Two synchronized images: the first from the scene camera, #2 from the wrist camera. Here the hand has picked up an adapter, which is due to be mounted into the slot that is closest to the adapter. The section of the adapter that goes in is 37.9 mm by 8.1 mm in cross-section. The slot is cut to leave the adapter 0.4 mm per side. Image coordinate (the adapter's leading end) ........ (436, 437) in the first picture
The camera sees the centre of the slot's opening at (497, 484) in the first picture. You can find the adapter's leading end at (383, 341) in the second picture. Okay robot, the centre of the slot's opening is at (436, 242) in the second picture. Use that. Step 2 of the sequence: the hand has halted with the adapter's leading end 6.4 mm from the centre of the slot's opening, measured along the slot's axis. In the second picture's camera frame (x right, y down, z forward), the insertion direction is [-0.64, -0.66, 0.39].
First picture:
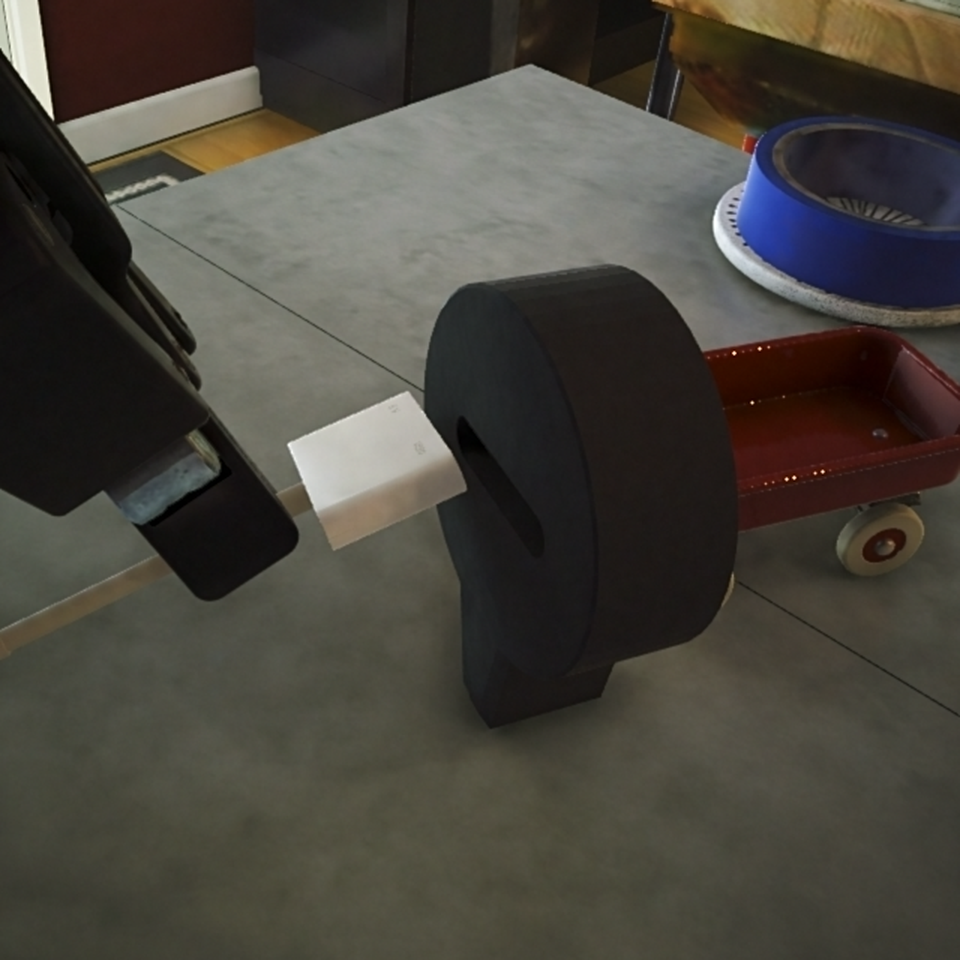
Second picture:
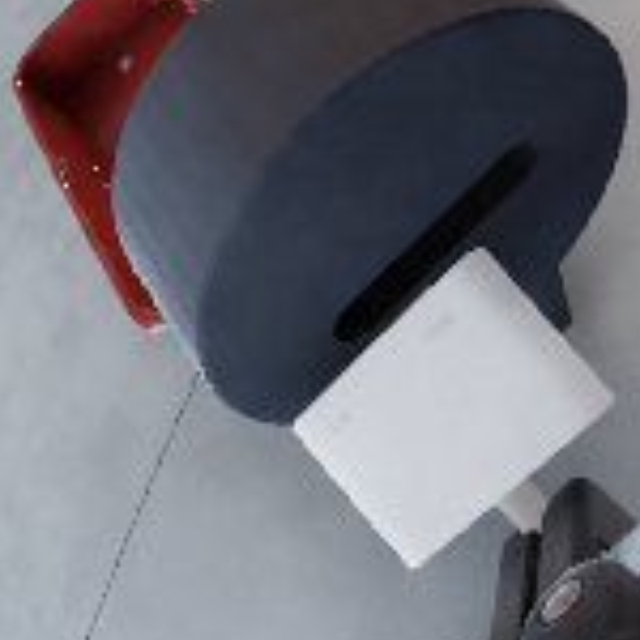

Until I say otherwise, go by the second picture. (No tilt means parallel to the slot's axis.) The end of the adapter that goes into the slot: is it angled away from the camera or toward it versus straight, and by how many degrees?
Toward the camera, 19°
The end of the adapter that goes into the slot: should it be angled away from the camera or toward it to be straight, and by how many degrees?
Away from the camera, 19°
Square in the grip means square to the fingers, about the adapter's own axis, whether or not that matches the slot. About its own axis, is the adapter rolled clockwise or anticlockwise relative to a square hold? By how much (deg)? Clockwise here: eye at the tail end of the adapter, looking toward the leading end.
6° anticlockwise
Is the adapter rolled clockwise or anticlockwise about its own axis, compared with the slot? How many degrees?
14° anticlockwise
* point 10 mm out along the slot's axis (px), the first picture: (447, 495)
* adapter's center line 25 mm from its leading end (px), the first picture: (314, 492)
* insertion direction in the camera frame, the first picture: [0.91, -0.19, 0.36]
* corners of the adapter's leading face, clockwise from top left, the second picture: (284, 432), (470, 249), (488, 246), (310, 419)
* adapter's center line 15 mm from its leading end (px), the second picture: (455, 426)
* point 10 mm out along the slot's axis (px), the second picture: (480, 289)
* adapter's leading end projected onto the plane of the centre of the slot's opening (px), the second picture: (356, 310)
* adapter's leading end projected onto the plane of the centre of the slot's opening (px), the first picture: (467, 431)
